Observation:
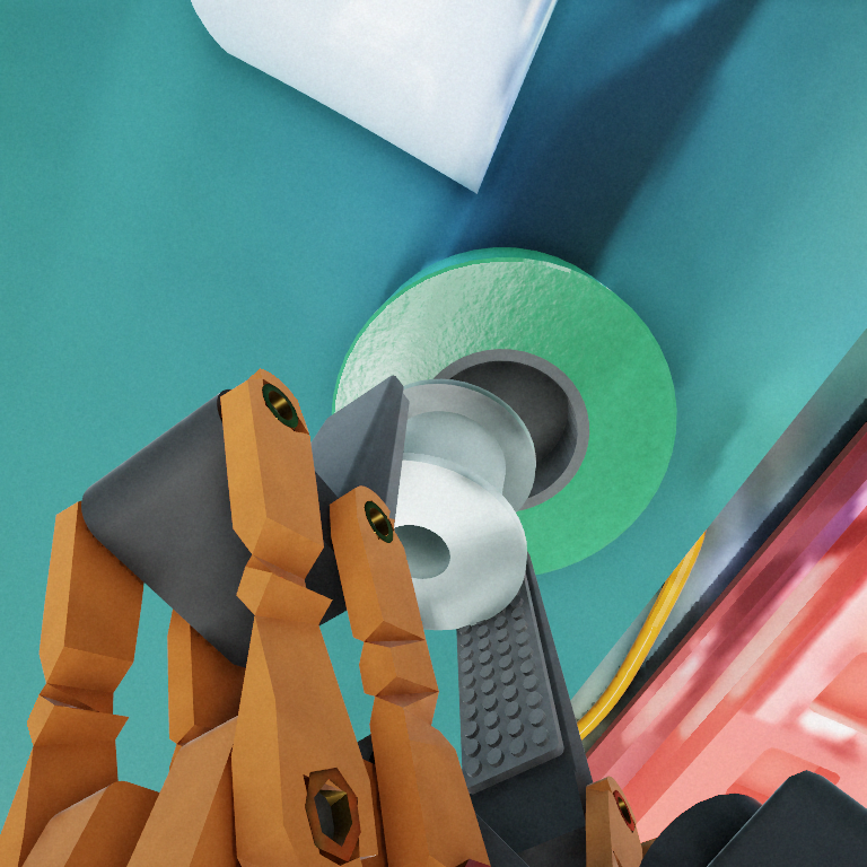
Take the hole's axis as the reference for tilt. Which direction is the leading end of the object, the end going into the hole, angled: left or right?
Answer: right
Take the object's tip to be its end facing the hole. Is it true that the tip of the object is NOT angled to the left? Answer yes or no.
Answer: yes
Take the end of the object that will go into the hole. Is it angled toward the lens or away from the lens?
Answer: Toward the lens
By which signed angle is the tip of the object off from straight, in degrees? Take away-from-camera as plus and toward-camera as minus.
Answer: -9°
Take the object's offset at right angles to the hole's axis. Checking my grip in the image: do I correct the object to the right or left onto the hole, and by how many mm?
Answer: Right, 15.8 mm
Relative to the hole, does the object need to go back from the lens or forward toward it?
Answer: Back from the lens, 5.0 mm.
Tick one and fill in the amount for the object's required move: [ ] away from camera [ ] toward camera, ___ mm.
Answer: Away from camera, 5.0 mm
